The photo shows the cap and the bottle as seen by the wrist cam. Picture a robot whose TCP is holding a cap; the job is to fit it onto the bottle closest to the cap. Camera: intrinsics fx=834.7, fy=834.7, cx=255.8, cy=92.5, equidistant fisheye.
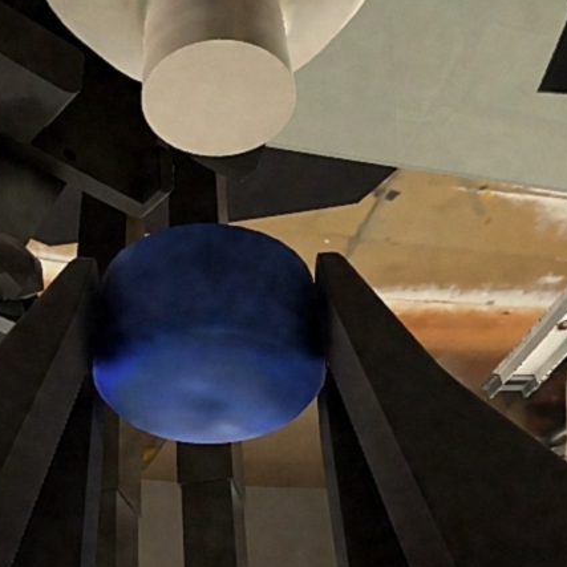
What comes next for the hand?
Swing the cap's tail end 5° farther from the camera, pivoting on its leading end. Shift the cap 3.2 mm right and 4.9 mm closer to the camera. Then guide it straight on.
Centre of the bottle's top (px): (219, 101)
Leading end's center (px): (207, 297)
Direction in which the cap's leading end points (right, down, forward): [-0.05, -0.59, 0.81]
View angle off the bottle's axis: 42°
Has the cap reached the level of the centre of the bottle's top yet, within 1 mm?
No
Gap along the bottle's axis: 33.3 mm
